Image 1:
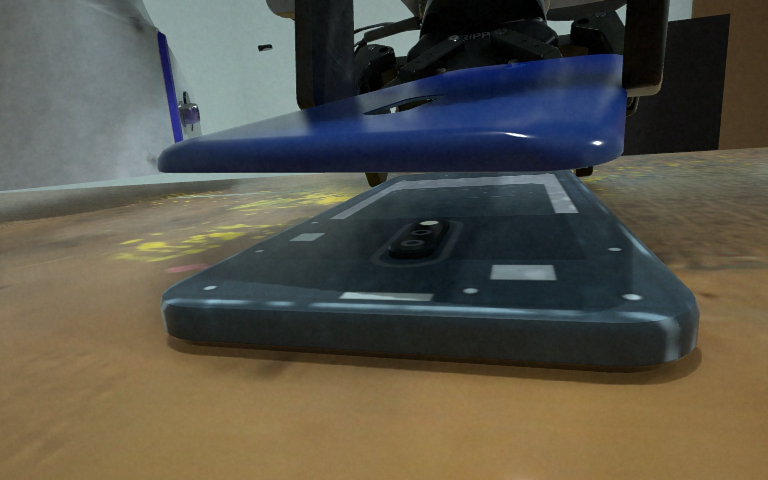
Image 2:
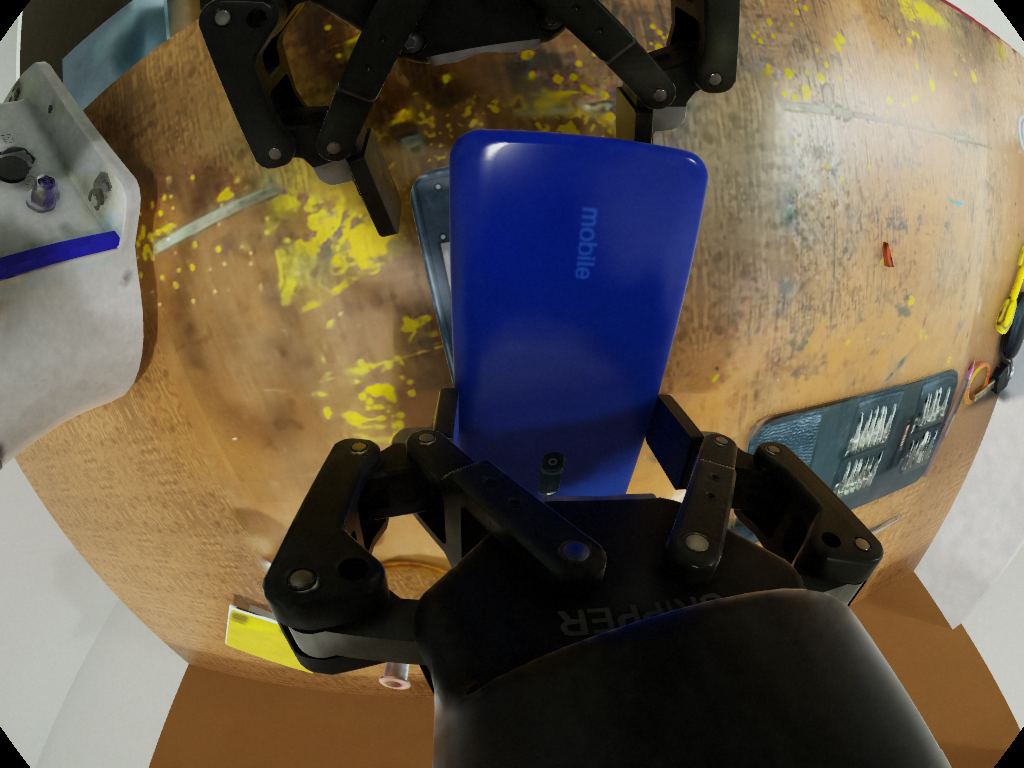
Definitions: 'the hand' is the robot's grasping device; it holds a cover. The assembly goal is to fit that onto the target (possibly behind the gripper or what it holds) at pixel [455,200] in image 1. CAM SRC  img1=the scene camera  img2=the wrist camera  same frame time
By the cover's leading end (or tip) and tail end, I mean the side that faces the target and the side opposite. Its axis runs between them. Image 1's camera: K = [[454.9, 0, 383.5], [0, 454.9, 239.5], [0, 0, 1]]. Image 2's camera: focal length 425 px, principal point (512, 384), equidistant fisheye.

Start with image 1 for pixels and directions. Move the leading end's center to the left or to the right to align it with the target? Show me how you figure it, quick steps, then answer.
Leading end at (475, 97), target at (455, 200)
Gap along the axis ≈ 29.5 mm
Pushed straight on, it lands at (479, 197)
Its miss has a component of 24.1 px to the right
Scale that way ≈ 3.32 px/mm
Offset = 24.1 / 3.32 = 7.3 mm
Final answer: Left
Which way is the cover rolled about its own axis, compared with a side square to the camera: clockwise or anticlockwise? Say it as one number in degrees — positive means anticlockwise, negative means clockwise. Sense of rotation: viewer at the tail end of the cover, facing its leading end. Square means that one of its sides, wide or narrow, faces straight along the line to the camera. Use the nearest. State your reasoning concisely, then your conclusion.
Across its leading end, its midline runs from (359, 106) to (628, 85)
Square to the camera, that would run from (346, 111) to (621, 81)
So it's rolled about 16° clockwise
Final answer: -16
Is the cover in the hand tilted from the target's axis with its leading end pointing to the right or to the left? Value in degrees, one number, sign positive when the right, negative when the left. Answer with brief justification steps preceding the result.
Leading end at (475, 97)
10 mm back along its center line: (474, 61)
If it were straight, that would be at (474, 61)
The difference has a component of 0.6 px to the left
At about 3.57 px/mm, that's 0.6 / 3.57 = 0.2 mm
Its tail end leans asin(0.2 / 10) = 1° that way, so its leading end points to the right
Final answer: 1
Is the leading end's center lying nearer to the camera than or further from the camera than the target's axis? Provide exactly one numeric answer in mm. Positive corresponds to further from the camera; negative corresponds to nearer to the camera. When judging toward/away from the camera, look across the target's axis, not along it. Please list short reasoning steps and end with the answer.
Image 1: leading end at (475, 97), target at (455, 200)
Image 2: leading end at (562, 376), target at (539, 357)
Let g be the gap along the axis, d the offset away from image 1's camera, and s the offset to the right in image 1
s ≈ 7.3 mm
In image 1 it looks 29.7 mm out along the axis: 0.99 g + 0.16 d = 29.7
In image 2 it looks 8.4 mm out along the axis: 0.41 g - 0.91 d - 0.06 s = 8.4
Solving: g = 29.4 mm, d = 3.5 mm
Final answer: 3.5
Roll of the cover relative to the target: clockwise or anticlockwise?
Clockwise
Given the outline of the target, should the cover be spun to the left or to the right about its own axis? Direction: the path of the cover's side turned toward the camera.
Right
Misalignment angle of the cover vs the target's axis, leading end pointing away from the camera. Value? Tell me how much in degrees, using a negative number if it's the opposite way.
8
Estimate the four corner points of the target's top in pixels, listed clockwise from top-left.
(123, 303), (396, 174), (568, 165), (737, 325)
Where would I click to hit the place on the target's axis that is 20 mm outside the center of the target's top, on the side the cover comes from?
(451, 133)
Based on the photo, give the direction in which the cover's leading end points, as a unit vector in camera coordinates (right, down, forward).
[0.12, 0.92, 0.37]
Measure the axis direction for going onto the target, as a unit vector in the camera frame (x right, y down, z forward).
[0.08, 0.97, 0.24]
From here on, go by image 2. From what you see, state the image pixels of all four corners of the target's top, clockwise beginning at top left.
(403, 175), (610, 142), (632, 488), (486, 510)
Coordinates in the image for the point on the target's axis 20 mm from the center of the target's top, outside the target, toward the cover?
(543, 378)
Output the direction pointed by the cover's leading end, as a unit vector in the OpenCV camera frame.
[-0.04, -0.58, 0.81]
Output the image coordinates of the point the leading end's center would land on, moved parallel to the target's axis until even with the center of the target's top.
(553, 345)
